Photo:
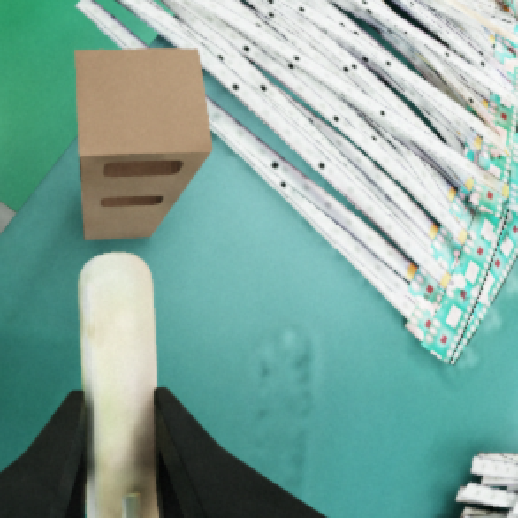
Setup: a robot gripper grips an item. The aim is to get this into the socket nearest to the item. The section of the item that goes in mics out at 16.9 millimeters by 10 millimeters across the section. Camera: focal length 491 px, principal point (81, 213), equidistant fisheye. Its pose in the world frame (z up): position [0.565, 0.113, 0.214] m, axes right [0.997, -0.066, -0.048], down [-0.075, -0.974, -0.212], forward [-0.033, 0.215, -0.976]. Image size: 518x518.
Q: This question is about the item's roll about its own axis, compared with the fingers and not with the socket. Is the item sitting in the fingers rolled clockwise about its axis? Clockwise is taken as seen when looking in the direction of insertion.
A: Yes
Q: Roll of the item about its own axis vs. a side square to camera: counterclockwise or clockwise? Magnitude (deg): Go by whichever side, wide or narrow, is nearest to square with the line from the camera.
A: Clockwise, 24 degrees
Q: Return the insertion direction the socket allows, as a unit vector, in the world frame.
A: [0.03, 1.00, 0.00]
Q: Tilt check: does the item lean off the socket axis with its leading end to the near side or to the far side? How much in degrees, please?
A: 0 degrees
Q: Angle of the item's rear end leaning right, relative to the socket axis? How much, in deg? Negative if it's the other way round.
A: 0
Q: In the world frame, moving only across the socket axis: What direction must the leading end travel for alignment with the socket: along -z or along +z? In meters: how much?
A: +z, 0.0039 m
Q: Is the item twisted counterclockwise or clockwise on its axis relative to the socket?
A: Clockwise
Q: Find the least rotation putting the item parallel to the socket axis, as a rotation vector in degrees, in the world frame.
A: [0, 0, 0]
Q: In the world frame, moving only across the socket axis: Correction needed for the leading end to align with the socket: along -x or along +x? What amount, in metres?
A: +x, 0.0078 m
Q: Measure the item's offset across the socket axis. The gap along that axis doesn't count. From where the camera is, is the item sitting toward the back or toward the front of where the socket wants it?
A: back
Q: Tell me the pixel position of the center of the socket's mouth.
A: (142, 169)
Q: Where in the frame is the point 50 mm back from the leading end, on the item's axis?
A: (121, 460)
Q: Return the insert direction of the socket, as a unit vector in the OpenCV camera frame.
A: [-0.04, -0.98, 0.21]
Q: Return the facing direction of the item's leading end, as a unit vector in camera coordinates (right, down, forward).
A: [-0.03, -0.98, 0.21]
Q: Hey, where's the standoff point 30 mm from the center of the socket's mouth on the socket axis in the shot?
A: (150, 295)
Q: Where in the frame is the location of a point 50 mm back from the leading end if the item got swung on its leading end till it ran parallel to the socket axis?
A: (122, 461)
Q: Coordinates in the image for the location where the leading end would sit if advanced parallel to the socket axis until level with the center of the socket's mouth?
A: (110, 175)
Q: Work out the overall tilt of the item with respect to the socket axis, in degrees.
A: 0 degrees
